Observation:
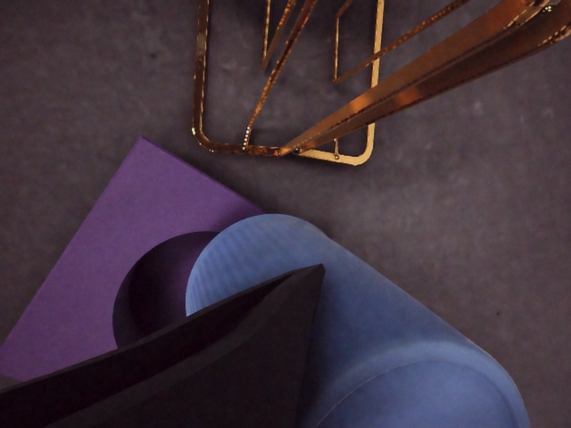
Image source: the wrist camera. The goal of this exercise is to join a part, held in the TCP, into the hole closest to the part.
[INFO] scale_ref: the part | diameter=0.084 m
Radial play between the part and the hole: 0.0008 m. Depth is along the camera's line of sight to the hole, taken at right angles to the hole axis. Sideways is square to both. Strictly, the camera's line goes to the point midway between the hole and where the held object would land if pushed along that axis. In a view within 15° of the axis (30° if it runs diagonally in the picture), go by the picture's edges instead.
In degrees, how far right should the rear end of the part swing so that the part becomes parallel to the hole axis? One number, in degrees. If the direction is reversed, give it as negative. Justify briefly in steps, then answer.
Leading end at [271, 295]
50 mm back along its center line: [302, 340]
If it were straight, that would be at [306, 338]
The difference has a component of 5.0 px left
At about 2.81 px/mm, that's 5.0 / 2.81 = 1.8 mm
Its rear end leans asin(1.8 / 50) = 2° that way, so its leading end points right
So: +2
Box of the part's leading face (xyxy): [186, 214, 345, 374]
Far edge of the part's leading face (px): [299, 363]
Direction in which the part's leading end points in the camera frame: [-0.26, -0.07, 0.96]
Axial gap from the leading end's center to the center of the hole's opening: 11.6 mm
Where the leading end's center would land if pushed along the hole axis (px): [266, 288]
